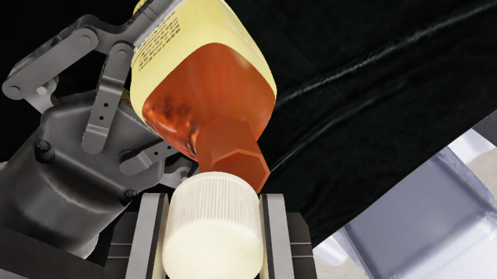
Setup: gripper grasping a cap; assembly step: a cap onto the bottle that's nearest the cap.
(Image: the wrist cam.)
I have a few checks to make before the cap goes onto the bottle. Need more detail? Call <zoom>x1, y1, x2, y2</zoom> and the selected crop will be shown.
<zoom>130, 99, 310, 279</zoom>
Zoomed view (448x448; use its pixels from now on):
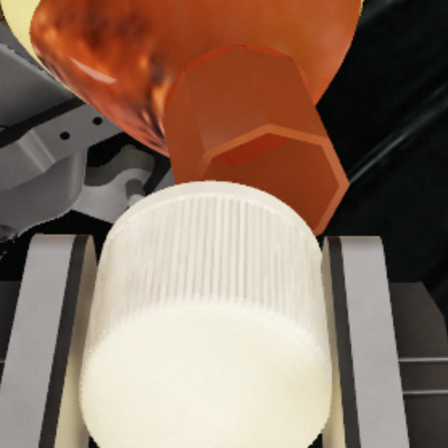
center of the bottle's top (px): [266, 195]
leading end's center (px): [214, 271]
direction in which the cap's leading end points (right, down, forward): [-0.04, -0.46, 0.89]
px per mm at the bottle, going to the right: 7.0
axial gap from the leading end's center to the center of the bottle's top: 7.2 mm
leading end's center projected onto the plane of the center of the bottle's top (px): [205, 237]
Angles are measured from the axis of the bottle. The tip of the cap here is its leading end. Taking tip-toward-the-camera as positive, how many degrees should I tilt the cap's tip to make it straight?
8.8 degrees
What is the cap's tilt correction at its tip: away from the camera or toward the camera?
The tip needs 8.8° toward the camera.
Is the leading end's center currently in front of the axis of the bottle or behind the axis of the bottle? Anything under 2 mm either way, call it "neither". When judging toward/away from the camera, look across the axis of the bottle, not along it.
behind
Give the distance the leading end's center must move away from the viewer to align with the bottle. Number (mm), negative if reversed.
-4.4
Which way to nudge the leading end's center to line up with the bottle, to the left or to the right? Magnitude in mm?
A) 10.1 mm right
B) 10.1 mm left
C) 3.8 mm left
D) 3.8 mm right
A
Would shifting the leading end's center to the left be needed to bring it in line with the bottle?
no
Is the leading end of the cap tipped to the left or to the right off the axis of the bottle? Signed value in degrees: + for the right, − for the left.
9.6
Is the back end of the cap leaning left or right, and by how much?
Left, 9.6°
